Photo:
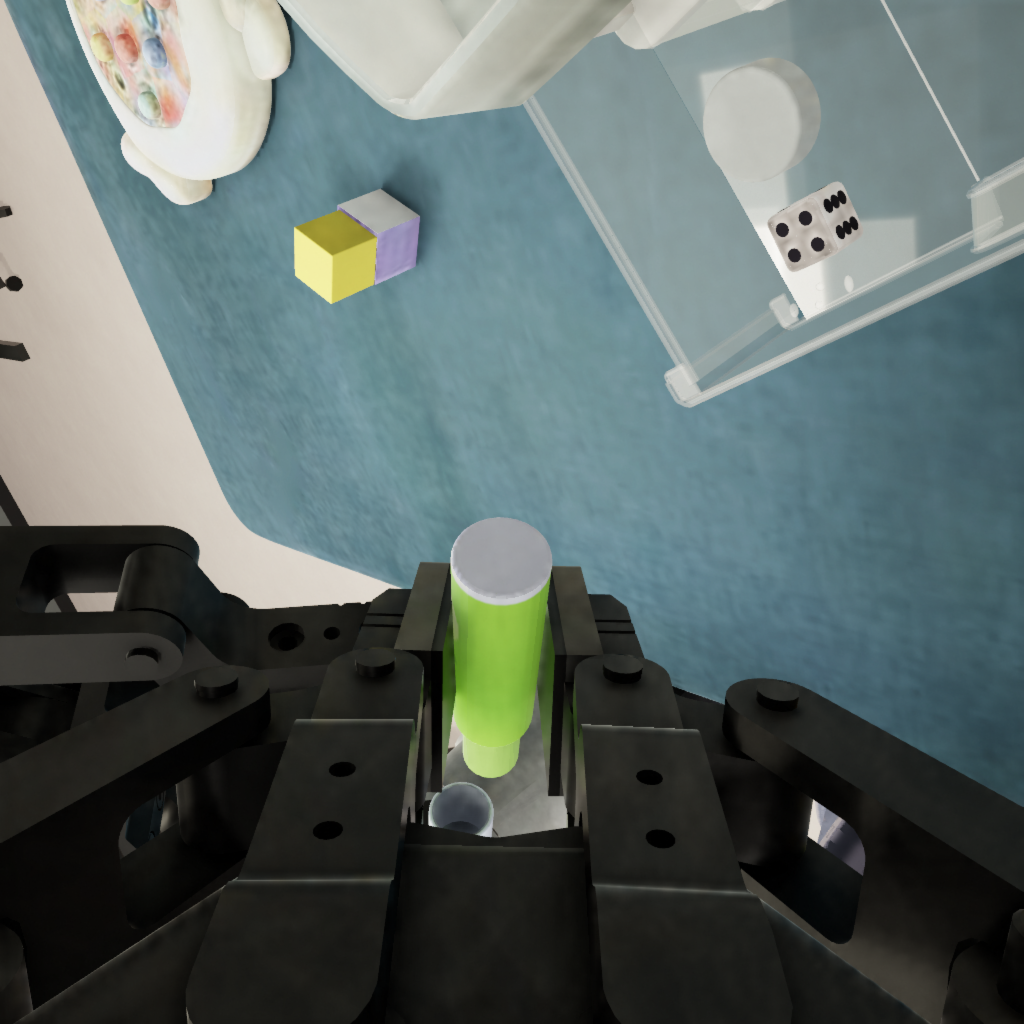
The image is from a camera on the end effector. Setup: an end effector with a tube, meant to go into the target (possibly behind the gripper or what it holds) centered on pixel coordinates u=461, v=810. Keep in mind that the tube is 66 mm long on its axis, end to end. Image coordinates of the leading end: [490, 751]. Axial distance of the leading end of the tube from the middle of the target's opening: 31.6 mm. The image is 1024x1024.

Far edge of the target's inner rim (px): [463, 785]
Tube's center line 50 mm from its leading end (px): [498, 615]
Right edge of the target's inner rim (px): [489, 811]
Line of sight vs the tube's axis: 24°
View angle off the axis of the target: 28°
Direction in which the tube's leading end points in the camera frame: [-0.04, 0.63, 0.78]
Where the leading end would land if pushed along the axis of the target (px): [485, 826]
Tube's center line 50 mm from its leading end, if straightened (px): [503, 586]
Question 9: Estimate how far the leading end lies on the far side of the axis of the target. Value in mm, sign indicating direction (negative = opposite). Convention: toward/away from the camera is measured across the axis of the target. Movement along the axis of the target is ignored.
-4
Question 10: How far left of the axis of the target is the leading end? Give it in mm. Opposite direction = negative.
-6
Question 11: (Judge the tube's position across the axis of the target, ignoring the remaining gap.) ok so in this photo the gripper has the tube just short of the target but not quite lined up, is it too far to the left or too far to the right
too far to the right
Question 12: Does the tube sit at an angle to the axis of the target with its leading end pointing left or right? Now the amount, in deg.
Right, 1°
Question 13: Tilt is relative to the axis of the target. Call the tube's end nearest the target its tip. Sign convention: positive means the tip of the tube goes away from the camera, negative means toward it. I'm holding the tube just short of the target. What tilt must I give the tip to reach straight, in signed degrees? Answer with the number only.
-7
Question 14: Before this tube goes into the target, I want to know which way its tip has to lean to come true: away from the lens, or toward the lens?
Toward the lens
